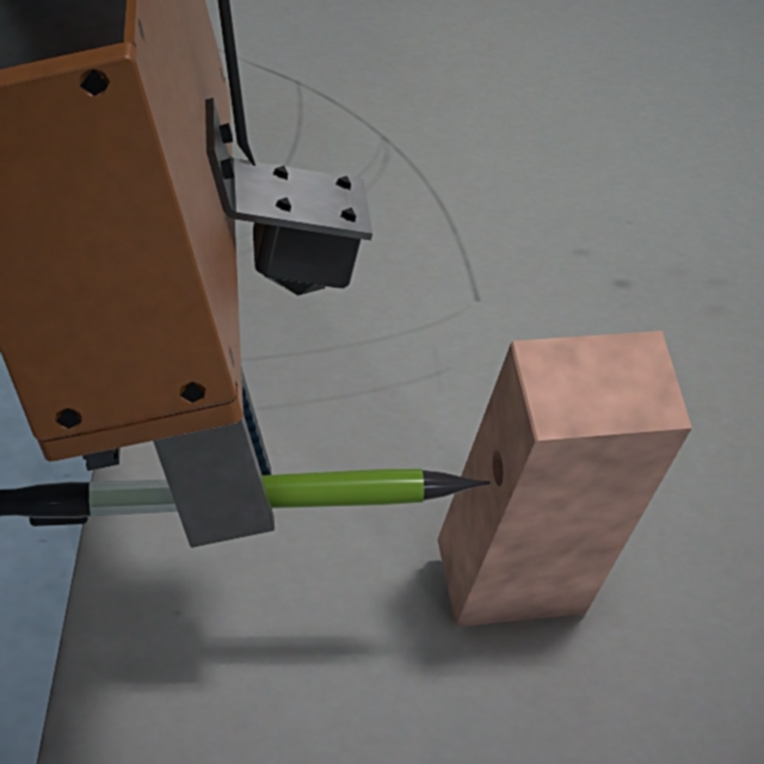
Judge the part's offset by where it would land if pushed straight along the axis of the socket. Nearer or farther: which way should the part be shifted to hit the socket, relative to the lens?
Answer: Farther

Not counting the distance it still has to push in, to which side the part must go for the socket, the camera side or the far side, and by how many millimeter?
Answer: To the far side, 6 mm.

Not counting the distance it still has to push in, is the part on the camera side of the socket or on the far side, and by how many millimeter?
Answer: On the camera side, 6 mm.

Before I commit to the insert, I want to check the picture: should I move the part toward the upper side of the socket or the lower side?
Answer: Move it toward the upper side in the picture.

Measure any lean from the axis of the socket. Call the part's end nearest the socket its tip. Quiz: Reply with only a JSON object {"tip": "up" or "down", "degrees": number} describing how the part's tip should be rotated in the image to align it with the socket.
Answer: {"tip": "up", "degrees": 3}

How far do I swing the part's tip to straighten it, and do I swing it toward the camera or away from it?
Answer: 7°, away from the camera
